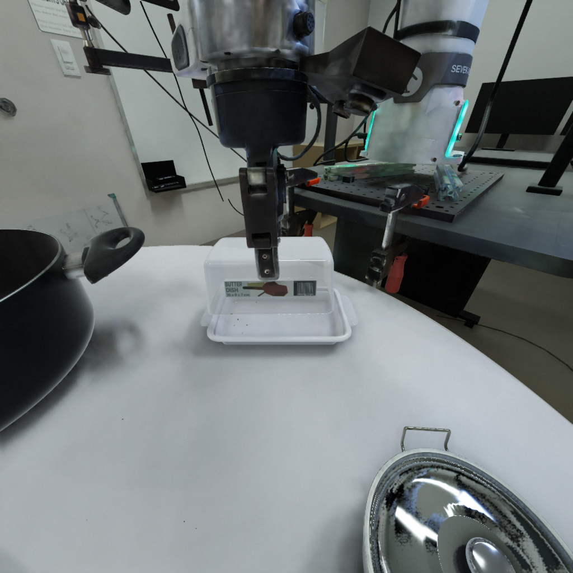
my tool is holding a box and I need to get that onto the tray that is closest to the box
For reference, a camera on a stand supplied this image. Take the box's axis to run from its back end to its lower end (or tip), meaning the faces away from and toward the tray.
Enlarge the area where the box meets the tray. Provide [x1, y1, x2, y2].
[130, 140, 450, 460]
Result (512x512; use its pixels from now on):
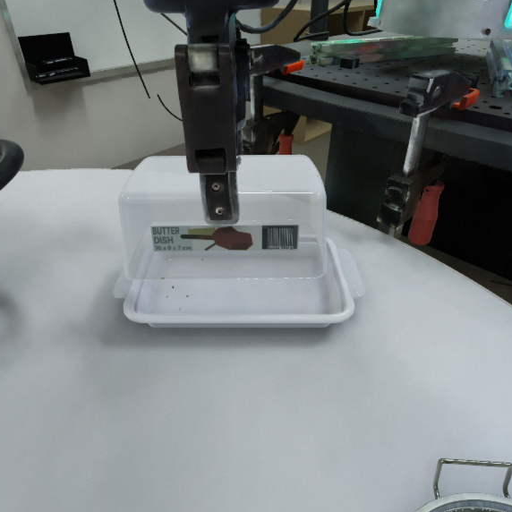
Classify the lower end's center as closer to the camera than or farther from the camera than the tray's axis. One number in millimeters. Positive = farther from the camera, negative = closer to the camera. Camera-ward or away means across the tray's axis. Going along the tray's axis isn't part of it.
20.5
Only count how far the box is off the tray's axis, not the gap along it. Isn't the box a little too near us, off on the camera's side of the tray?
No
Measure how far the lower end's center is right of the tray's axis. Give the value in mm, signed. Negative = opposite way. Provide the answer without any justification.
-9.0
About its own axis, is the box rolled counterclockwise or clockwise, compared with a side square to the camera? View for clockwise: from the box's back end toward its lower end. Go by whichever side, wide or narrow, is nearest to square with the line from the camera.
Clockwise
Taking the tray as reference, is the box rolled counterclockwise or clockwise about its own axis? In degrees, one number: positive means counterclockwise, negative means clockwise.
0
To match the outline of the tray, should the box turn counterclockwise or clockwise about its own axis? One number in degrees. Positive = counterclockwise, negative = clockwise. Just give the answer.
0
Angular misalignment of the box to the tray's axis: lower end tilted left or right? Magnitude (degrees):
0 degrees
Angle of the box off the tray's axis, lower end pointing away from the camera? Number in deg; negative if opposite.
-4
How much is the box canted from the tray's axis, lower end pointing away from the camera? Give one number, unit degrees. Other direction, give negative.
-4
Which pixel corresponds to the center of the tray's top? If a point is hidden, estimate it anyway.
(240, 270)
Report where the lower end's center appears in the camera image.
(227, 246)
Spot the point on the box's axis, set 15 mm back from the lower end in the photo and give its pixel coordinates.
(227, 230)
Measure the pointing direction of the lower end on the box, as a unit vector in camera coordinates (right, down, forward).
[0.01, 0.86, 0.51]
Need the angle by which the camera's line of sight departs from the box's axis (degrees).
58 degrees
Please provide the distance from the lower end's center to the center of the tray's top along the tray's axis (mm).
7.5 mm
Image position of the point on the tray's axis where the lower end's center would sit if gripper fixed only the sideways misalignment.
(239, 262)
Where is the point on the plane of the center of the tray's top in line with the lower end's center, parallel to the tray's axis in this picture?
(228, 254)
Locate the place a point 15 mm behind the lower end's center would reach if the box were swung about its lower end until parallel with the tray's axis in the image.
(227, 230)
